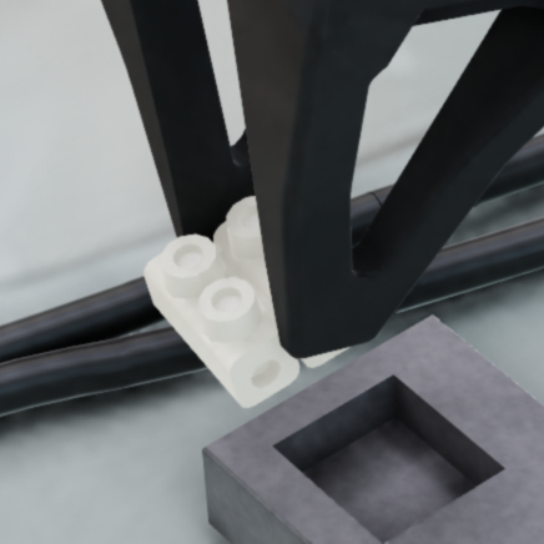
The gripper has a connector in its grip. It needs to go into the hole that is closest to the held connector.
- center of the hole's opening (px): [388, 457]
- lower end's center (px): [261, 325]
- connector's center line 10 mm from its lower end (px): [246, 278]
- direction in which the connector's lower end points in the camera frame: [0.19, 0.66, 0.72]
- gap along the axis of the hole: 18.8 mm
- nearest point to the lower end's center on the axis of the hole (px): [384, 361]
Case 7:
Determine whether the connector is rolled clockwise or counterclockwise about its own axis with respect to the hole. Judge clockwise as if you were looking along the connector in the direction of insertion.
clockwise
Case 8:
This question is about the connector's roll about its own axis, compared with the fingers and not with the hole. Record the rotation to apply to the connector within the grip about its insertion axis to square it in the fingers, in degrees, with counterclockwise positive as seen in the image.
+4°
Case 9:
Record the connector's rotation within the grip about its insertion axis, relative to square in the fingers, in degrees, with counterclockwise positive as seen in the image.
-4°
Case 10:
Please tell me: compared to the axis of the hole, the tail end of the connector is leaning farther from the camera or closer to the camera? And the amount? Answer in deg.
closer, 6°
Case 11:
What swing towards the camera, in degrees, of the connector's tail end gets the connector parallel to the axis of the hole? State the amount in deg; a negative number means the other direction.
-6
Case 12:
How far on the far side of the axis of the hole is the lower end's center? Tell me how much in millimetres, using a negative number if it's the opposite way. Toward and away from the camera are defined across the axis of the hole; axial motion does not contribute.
8.8
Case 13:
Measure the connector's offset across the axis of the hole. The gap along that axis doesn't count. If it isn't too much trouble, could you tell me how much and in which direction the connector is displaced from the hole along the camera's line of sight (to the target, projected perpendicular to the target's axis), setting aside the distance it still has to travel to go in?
8.8 mm away from the camera
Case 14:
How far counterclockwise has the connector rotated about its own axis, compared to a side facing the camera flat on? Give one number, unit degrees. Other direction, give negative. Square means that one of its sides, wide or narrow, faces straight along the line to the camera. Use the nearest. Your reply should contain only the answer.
19
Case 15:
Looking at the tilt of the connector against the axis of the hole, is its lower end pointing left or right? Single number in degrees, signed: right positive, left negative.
9
